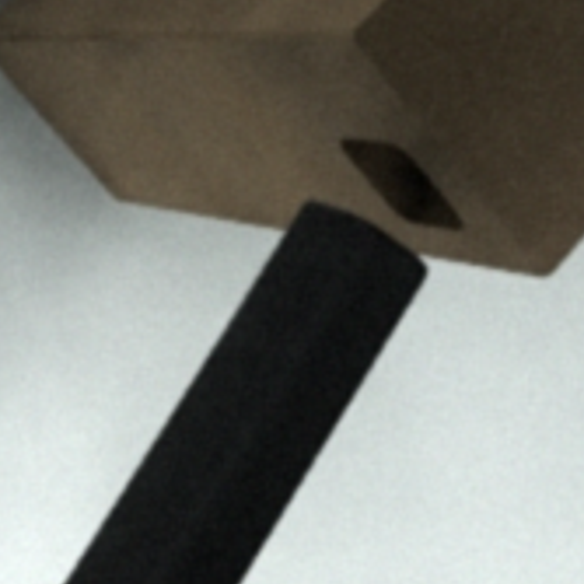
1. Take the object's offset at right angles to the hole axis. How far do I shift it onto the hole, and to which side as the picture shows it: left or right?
0.7 mm to the left
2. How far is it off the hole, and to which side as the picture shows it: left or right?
0.7 mm to the right
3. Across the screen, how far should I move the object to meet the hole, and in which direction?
0.7 mm to the left
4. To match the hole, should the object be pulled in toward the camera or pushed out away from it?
Pushed out
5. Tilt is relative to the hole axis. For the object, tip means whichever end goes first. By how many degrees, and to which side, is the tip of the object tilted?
10° to the left
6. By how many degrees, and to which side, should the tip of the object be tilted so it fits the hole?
10° to the right
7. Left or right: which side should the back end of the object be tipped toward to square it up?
Left
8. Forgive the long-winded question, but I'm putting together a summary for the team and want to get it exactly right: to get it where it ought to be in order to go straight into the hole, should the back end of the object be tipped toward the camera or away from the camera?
Toward
